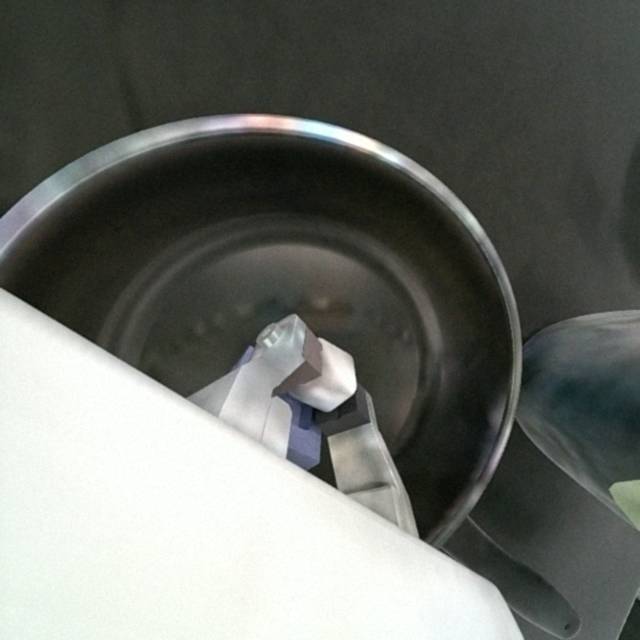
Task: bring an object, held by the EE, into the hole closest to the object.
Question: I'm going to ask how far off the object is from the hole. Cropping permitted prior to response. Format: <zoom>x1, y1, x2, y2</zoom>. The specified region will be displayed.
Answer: <zoom>220, 320, 360, 460</zoom>
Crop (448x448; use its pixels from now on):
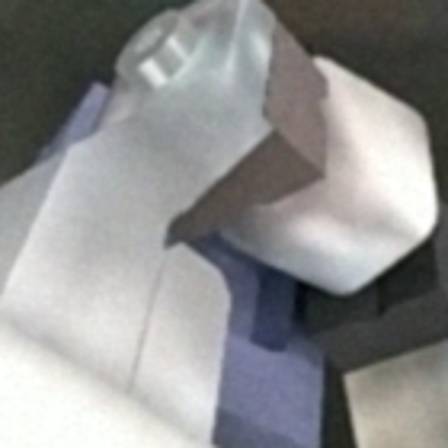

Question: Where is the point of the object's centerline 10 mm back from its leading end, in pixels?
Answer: (331, 170)

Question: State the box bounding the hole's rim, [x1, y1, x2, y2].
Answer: [155, 177, 300, 360]

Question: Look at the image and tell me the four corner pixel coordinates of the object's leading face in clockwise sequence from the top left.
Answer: (230, 132), (342, 189), (341, 305), (208, 245)

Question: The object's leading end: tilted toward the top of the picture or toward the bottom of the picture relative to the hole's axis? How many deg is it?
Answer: 0.8° up

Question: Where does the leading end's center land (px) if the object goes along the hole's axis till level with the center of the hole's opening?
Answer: (225, 269)

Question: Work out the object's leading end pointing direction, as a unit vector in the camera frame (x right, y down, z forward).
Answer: [-0.58, 0.66, 0.48]

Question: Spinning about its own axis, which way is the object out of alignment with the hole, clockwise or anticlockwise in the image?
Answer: It's out anticlockwise.

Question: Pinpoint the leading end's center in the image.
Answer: (283, 214)

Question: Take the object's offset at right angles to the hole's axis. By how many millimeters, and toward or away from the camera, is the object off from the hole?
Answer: 2.2 mm toward the camera.

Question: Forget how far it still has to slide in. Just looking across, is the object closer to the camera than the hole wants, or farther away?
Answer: closer

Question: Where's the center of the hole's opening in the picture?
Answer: (236, 263)

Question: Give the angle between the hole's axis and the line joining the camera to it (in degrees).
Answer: 43.5

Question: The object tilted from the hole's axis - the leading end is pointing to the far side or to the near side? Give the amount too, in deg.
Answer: 1.6° to the far side

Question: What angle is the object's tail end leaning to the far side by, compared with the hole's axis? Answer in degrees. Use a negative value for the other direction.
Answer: -1.6

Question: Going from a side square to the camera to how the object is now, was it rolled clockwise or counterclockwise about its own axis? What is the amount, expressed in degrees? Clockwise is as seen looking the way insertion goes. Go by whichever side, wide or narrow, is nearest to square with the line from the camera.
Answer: 33.1° counterclockwise
